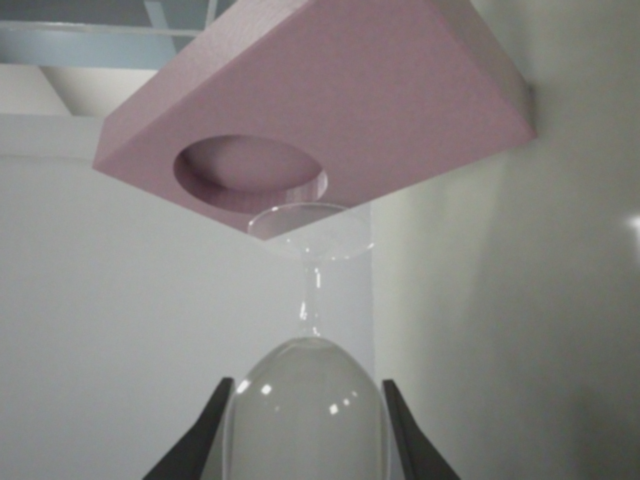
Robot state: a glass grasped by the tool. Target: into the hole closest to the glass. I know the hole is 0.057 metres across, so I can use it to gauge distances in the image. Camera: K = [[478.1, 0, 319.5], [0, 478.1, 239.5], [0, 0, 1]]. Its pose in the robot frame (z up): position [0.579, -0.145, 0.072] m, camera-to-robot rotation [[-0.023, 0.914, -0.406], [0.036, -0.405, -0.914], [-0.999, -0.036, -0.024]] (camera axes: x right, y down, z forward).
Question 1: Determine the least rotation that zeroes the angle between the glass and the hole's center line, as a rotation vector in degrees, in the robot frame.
[0, 0, -1]
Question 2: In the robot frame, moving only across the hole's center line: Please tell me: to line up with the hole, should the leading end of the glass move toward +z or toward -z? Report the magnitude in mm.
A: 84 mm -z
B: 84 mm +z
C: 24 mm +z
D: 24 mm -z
C
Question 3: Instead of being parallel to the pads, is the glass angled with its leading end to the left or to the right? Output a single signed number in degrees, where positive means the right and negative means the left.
-0.7
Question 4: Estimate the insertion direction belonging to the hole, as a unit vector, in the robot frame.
[-1.00, 0.00, 0.00]
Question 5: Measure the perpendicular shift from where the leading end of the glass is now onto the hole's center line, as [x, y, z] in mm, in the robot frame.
[0.0, 33.2, 24.1]
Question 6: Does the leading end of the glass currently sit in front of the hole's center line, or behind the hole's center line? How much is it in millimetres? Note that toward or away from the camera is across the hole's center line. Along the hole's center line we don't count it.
behind, 32 mm
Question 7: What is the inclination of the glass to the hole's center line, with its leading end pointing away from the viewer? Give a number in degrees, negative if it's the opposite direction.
1.2
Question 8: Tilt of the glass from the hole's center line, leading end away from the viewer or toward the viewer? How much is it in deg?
away, 1.2°
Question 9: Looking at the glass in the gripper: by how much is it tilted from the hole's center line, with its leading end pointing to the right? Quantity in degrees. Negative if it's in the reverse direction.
-0.4
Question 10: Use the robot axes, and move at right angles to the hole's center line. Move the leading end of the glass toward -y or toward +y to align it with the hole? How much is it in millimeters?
+y, 33 mm
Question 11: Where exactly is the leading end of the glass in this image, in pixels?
(312, 233)
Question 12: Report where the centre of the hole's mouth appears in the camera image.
(251, 180)
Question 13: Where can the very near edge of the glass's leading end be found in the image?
(318, 201)
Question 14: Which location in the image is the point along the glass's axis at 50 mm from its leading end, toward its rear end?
(310, 348)
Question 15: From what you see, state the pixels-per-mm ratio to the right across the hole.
2.7
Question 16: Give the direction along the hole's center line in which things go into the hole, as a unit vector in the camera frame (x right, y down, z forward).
[0.02, -0.91, 0.41]
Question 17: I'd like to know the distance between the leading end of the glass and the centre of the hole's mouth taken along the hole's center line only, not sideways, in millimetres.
6 mm
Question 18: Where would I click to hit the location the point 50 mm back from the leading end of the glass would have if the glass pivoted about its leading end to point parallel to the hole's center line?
(309, 348)
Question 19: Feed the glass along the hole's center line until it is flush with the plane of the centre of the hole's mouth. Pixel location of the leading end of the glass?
(313, 221)
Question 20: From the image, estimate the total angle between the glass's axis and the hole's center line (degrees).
1.2°
